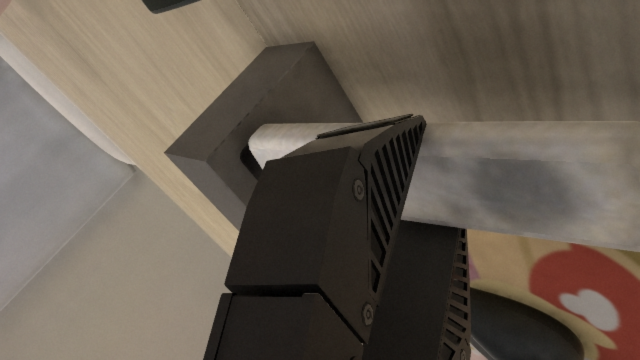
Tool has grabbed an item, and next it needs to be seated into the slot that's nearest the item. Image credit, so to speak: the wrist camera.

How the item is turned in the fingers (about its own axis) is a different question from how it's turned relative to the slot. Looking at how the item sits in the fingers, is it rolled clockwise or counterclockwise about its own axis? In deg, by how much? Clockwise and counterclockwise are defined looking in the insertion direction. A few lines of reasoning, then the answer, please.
Across its leading end, its midline runs from (251, 135) to (286, 190)
Square in the fingers, that would run from (250, 137) to (288, 188)
So it's rolled about 5° clockwise
Answer: Clockwise, 5°
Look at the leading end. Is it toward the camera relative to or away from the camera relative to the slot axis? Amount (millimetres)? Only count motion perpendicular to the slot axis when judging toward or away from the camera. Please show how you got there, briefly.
Leading end at (270, 163), slot at (274, 175)
Gap along the axis ≈ 2.8 mm
Pushed straight in, it lands at (266, 163)
Its miss has a component of 9.9 px toward the camera
Scale that way ≈ 1.8 px/mm
Offset = 9.9 / 1.8 = 5.5 mm
Answer: Toward, 5.5 mm
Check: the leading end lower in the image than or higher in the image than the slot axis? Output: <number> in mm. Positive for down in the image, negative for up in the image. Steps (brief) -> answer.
Leading end at (270, 163), slot at (274, 175)
Gap along the axis ≈ 2.8 mm
Pushed straight in, it lands at (266, 163)
Its miss has a component of 10.3 px up in the image
Scale that way ≈ 2.21 px/mm
Offset = 10.3 / 2.21 = 4.7 mm
Answer: -4.7
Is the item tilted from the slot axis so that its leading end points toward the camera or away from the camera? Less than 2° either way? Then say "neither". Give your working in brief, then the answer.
Leading end at (270, 163)
50 mm back along its center line: (360, 170)
If it were straight, that would be at (348, 178)
The difference has a component of 10.2 px away from the camera
At about 1.88 px/mm, that's 10.2 / 1.88 = 5.4 mm
Its rear end leans asin(5.4 / 50) = 6° that way, so its leading end points toward the camera
Answer: Toward
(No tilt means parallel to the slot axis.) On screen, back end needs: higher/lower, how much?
Lower, 4°
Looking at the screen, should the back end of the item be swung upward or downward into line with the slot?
downward
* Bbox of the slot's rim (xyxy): [236, 130, 307, 216]
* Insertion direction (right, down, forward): [-0.66, -0.13, 0.74]
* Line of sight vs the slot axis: 37°
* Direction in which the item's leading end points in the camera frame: [-0.74, -0.07, 0.66]
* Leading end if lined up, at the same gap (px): (277, 176)
